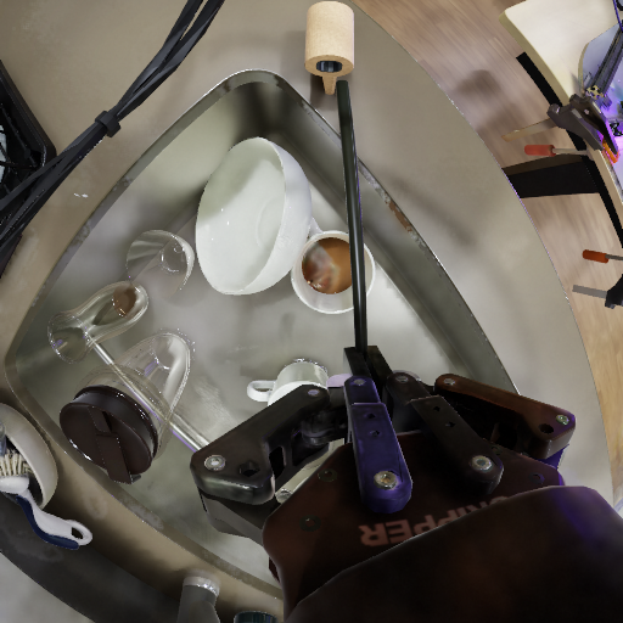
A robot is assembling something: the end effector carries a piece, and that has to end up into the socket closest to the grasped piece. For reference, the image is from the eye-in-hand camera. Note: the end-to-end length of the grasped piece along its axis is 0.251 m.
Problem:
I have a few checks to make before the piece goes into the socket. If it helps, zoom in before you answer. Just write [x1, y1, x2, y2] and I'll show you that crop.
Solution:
[280, 30, 410, 160]
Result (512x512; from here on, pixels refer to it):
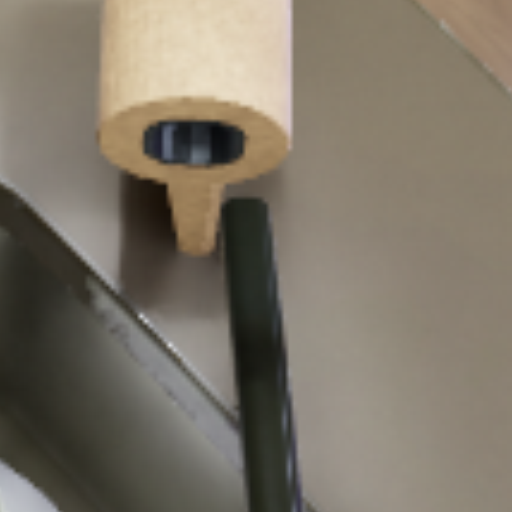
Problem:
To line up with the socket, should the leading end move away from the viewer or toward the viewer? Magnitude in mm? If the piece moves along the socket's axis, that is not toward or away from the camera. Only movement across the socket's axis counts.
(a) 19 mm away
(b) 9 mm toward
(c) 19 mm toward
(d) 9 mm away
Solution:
b
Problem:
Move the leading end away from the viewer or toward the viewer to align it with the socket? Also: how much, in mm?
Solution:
toward, 9 mm
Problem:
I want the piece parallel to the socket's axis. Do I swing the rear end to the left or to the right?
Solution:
left
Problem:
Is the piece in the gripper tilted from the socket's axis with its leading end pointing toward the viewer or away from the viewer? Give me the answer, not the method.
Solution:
away
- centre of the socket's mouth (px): [193, 143]
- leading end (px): [243, 207]
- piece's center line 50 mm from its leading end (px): [271, 478]
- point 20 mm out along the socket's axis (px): [191, 256]
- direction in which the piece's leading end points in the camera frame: [-0.04, -1.00, 0.00]
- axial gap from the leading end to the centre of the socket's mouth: 7 mm
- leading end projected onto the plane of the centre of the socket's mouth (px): [243, 170]
